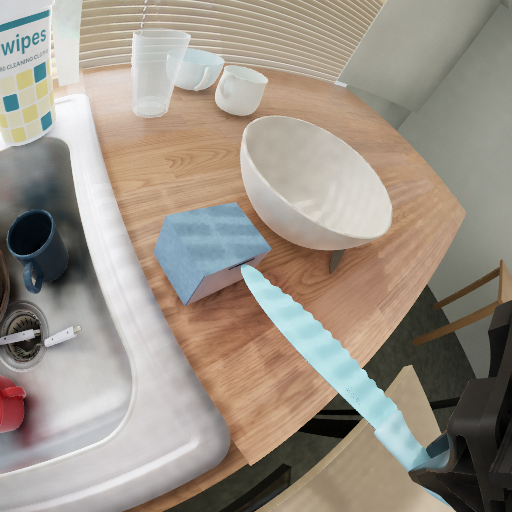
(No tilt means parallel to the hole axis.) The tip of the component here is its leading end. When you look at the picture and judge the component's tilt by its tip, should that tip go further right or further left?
The tip should go further right.
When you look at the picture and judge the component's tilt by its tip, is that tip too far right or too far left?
The tip is too far left.
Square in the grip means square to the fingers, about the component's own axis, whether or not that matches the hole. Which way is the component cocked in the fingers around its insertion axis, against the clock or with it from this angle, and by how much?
With the clock, 23°
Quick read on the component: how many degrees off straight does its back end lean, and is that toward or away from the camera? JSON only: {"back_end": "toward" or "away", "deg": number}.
{"back_end": "toward", "deg": 14}
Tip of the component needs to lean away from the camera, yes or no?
No
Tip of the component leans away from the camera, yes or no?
Yes
